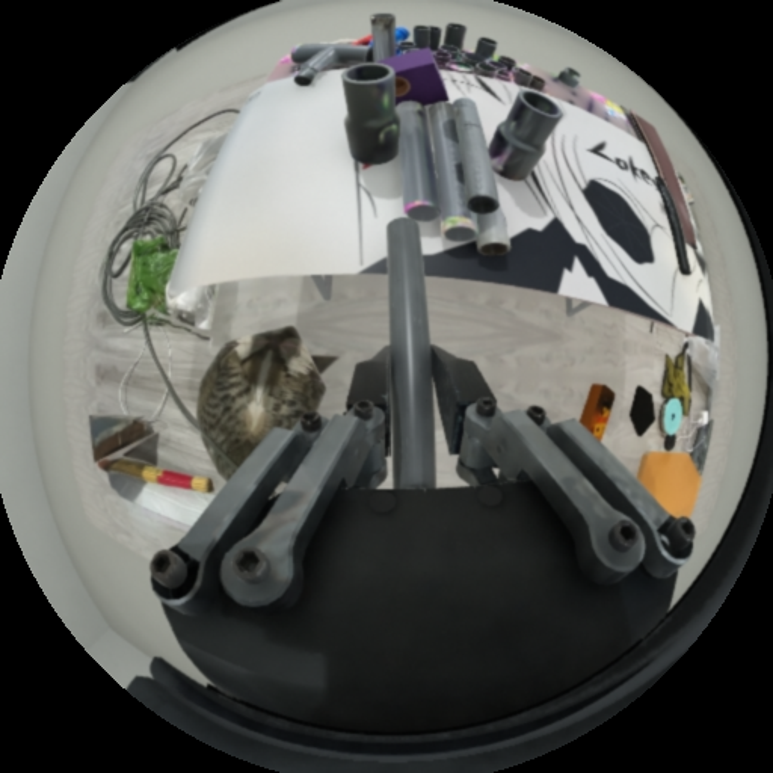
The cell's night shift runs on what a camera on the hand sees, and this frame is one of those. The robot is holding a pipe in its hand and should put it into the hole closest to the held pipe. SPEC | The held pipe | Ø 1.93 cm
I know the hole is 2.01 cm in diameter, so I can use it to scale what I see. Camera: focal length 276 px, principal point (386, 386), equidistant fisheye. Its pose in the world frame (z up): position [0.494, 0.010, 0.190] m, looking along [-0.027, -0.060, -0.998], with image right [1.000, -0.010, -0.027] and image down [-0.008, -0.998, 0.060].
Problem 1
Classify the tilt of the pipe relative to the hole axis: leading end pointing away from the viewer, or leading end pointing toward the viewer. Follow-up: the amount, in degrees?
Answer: away, 14°
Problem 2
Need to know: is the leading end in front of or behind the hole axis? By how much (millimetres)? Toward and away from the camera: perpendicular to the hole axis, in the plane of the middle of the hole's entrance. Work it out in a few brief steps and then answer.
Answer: Leading end at (402, 228), hole at (395, 86)
Gap along the axis ≈ 159.1 mm
Pushed straight in, it lands at (396, 87)
Its miss has a component of 0.9 px away from the viewer
Scale that way ≈ 0.83 px/mm
Offset = 0.9 / 0.83 = 1.1 mm
Answer: behind, 1.1 mm
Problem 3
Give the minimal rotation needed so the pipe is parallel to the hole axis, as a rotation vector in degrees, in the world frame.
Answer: [14, 0, -1]
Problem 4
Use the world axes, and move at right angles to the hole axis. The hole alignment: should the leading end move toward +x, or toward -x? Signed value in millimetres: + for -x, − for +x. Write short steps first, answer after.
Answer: Move to the right ≈ -0.3 mm, along [1.00, 0.00, 0.04]
Move away from the viewer ≈ -1.1 mm, along [0.04, 0.00, -1.00]
x: -0.3 × 1.0 + -1.1 × 0.04 = -0.3 mm
Answer: 0.3
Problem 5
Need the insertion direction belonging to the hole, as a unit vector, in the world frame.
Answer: [0.00, 1.00, 0.00]
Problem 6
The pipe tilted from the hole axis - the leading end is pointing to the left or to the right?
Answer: left
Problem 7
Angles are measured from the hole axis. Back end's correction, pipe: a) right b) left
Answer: b
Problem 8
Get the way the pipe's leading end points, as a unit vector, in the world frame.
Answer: [-0.02, 0.97, -0.25]
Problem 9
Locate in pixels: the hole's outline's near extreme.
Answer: (395, 78)
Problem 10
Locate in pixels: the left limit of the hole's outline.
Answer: (383, 87)
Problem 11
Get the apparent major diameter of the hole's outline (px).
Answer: 24 px
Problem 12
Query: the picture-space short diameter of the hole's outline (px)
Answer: 17 px
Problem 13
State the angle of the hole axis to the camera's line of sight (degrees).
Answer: 31°
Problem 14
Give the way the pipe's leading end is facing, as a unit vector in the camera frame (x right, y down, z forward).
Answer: [-0.02, -0.98, 0.19]
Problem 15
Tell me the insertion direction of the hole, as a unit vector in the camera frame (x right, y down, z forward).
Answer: [-0.01, -1.00, -0.06]
